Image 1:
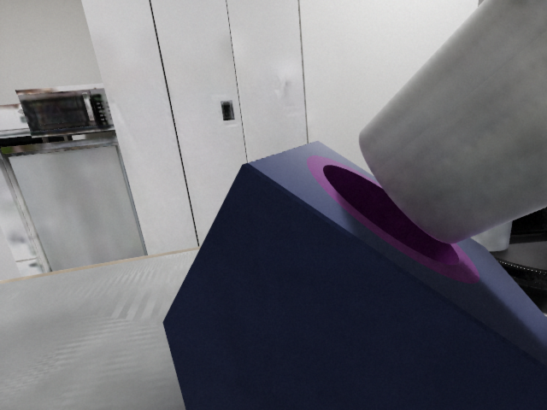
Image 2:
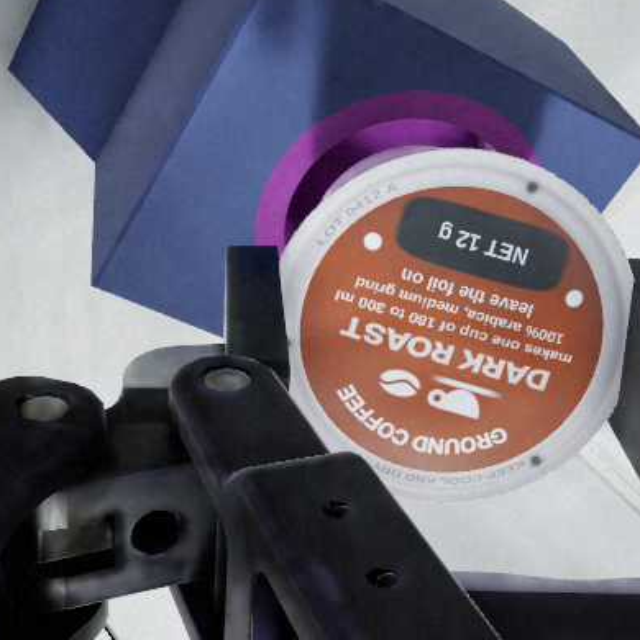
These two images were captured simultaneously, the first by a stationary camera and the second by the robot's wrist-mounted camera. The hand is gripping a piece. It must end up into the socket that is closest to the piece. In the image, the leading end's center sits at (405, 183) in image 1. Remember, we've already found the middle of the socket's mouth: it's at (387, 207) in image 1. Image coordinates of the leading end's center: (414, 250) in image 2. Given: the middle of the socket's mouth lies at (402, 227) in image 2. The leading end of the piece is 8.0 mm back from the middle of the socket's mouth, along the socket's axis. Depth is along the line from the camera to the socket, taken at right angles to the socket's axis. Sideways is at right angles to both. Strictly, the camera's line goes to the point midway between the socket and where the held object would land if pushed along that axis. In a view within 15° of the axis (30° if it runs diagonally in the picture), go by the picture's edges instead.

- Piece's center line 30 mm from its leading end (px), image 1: (536, 93)
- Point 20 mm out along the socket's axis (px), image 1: (439, 145)
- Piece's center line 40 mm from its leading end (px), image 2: (445, 322)
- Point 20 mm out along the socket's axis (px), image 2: (427, 287)
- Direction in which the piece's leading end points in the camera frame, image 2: [0.03, -0.25, 0.97]
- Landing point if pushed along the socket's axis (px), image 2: (404, 227)
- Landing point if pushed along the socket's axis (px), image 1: (386, 206)

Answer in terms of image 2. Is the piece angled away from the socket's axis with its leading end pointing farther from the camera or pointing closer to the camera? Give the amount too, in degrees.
Farther, 17.7°

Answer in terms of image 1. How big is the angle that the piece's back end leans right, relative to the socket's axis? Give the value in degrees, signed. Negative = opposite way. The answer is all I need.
+15.7

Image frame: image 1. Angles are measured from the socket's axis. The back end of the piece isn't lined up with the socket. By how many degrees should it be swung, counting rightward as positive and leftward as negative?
-15.7°
